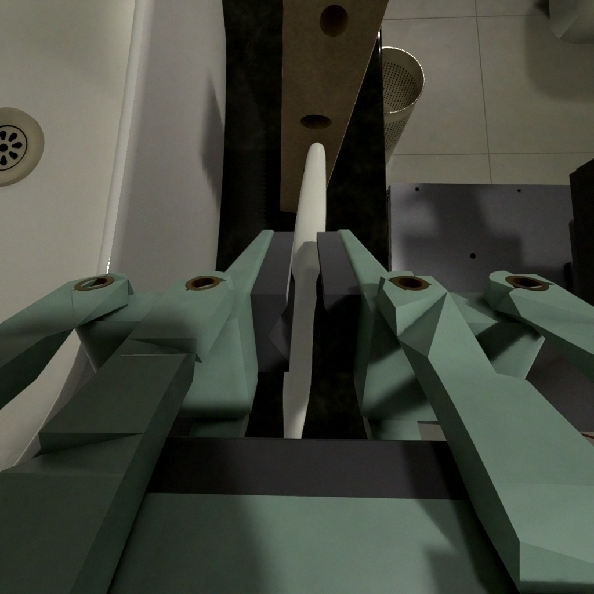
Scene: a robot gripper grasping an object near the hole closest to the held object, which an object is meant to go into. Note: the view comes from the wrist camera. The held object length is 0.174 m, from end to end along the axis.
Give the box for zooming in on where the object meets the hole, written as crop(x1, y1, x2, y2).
crop(190, 50, 400, 260)
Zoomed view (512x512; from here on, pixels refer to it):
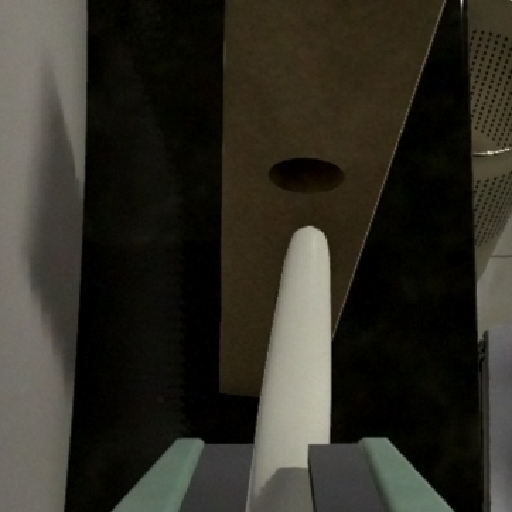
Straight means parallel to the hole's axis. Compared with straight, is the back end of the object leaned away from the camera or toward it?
Toward the camera
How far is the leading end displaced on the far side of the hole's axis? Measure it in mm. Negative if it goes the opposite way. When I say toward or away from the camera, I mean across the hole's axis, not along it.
-2
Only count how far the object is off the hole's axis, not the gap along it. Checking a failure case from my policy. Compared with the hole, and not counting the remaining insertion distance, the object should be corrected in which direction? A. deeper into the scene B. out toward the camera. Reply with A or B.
A
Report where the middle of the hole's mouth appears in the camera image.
[306, 176]
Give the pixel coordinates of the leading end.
[309, 228]
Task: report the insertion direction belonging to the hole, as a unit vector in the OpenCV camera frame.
[0.09, -0.99, 0.13]
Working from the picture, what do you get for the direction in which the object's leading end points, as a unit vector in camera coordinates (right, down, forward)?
[0.09, -0.98, 0.20]
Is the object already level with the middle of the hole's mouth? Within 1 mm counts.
No
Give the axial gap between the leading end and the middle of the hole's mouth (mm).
12
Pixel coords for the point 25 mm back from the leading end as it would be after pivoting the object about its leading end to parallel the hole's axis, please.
[298, 359]
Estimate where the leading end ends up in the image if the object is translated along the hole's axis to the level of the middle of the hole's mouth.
[314, 170]
